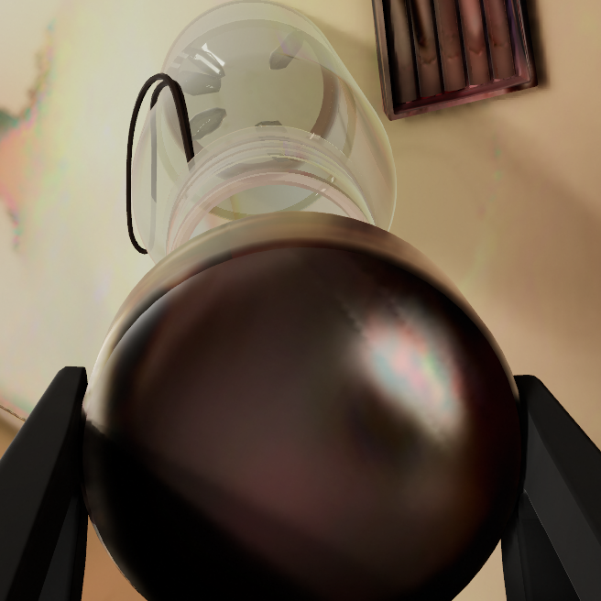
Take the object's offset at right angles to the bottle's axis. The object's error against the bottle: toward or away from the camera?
Toward
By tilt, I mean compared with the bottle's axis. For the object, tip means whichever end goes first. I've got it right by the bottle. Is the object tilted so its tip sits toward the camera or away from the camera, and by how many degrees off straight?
Tip away from the camera, 4°
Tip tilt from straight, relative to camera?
4° away from the camera.
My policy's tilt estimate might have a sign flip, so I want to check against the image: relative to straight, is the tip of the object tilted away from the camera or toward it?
The tip is tilted away from the camera.
